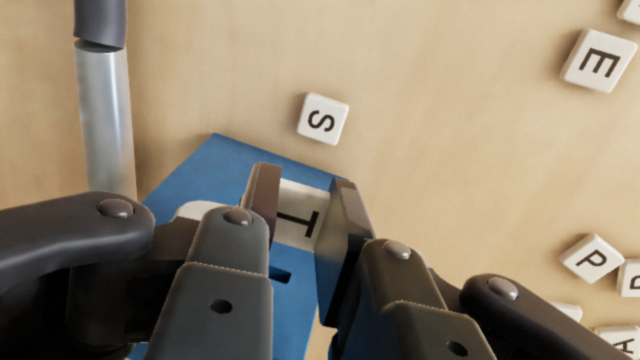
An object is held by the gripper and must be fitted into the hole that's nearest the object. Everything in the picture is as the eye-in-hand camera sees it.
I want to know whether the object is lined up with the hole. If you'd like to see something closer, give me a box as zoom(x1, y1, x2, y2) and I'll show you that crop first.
zoom(180, 150, 390, 360)
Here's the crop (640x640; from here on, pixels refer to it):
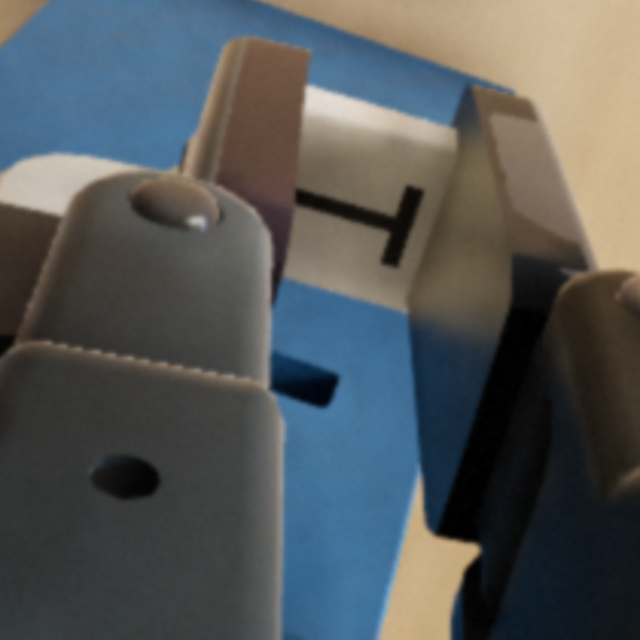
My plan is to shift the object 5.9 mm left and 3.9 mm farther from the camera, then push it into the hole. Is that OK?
Not yet. Twist the object 5° clockwise, as seen from its back end. Then make that move, and push it straight in.
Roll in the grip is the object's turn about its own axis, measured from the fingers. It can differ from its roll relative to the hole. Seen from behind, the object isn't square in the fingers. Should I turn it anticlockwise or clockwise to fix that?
anticlockwise
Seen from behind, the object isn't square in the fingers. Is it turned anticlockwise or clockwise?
clockwise
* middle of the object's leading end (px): (328, 280)
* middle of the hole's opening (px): (241, 359)
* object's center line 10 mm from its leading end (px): (354, 197)
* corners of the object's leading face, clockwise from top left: (238, 240), (425, 294), (420, 322), (228, 266)
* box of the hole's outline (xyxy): [138, 309, 340, 411]
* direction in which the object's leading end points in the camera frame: [-0.27, 0.83, 0.49]
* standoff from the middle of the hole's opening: 16.1 mm
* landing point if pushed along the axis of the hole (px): (288, 402)
